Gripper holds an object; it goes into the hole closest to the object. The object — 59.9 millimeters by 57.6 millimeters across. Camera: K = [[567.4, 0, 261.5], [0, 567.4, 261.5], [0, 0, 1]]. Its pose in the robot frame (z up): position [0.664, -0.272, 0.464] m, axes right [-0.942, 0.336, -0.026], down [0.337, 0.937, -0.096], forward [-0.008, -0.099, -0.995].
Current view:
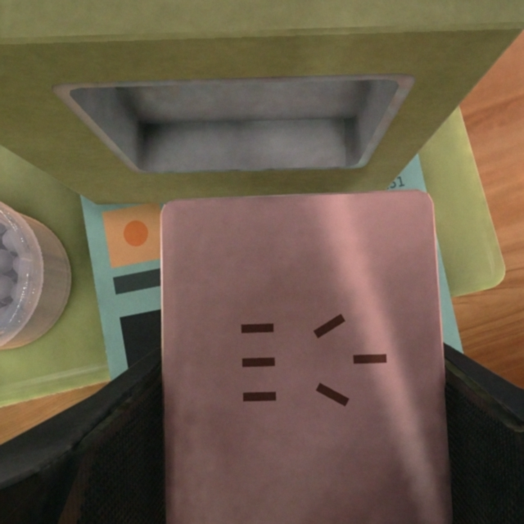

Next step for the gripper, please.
Shift the object 13 mm left and 14 mm towards the camera. Then push it straight in.

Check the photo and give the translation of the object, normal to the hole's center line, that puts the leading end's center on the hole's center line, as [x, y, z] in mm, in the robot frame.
[11.9, -4.0, 14.1]

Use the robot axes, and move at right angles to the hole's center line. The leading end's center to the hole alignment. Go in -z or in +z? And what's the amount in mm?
+z, 14 mm

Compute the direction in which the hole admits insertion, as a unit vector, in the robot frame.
[-0.32, -0.95, 0.00]

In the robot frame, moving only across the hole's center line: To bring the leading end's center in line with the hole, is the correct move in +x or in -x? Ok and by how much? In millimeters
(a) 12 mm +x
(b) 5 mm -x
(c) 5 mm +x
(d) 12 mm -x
a

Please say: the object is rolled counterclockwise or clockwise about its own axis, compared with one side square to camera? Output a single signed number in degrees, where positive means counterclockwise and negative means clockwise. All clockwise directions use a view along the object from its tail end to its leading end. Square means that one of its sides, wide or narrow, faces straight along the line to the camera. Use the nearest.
-1.1

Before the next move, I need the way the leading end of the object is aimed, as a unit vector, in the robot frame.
[-0.30, -0.95, -0.01]
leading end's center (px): [293, 216]
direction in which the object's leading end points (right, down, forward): [-0.03, -0.99, 0.11]
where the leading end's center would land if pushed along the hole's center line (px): [292, 151]
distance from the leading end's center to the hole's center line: 19 mm
